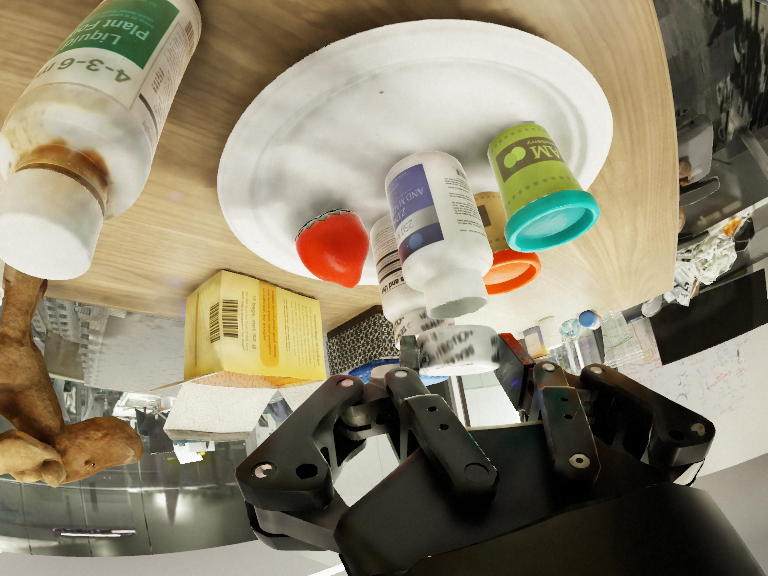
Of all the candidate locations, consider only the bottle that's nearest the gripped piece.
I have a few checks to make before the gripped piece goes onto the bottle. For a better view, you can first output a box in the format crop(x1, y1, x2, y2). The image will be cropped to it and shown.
crop(370, 260, 500, 390)
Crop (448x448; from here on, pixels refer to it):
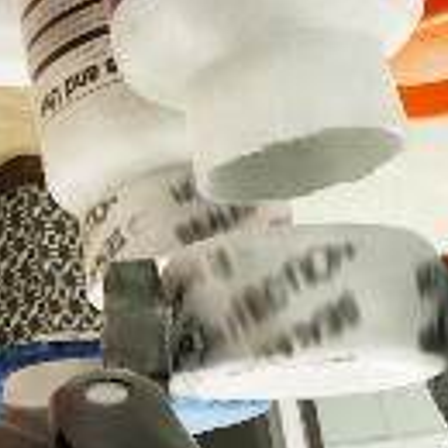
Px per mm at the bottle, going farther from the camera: 2.0
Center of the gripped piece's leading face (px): (298, 255)
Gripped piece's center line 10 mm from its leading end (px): (303, 327)
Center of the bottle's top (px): (305, 168)
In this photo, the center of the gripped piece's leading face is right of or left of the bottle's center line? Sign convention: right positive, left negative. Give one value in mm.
-3.6
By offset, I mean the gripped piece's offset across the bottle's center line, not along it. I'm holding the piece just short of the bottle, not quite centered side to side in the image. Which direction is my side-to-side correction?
Rightward.
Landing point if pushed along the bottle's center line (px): (281, 177)
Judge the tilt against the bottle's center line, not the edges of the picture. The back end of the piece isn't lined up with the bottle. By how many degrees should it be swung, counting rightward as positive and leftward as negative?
+8°
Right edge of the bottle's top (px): (413, 141)
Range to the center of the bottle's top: 17.2 cm
